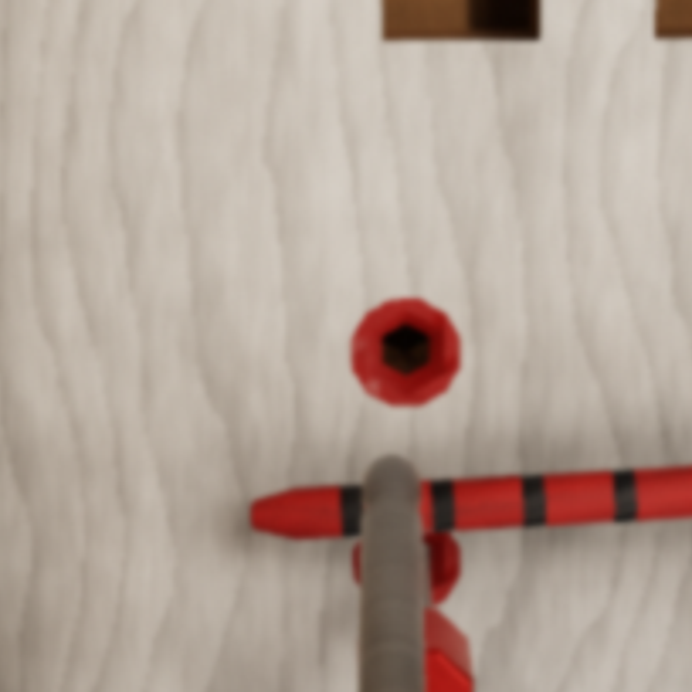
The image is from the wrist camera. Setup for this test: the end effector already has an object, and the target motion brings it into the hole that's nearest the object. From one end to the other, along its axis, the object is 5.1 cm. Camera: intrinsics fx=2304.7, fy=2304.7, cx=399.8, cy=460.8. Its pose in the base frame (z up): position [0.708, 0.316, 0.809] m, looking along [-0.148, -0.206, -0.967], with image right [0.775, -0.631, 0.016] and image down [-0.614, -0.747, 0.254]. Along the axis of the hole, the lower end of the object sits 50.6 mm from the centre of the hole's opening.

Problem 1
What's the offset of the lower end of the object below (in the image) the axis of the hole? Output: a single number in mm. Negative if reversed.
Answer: -3.0
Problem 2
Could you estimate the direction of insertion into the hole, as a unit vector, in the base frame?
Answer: [0.00, 0.00, -1.00]
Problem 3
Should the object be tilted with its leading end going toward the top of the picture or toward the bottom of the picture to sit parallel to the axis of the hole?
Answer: down
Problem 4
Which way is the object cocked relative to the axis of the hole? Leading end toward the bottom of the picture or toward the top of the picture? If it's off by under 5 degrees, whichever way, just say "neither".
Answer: up
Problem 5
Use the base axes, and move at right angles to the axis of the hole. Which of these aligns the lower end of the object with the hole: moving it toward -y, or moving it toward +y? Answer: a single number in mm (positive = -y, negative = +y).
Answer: 3.5
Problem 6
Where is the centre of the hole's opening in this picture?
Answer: [406, 353]
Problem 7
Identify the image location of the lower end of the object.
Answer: [391, 462]
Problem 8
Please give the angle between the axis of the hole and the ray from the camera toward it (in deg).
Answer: 12 degrees
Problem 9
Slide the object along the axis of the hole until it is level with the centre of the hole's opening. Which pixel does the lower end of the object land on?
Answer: [384, 321]
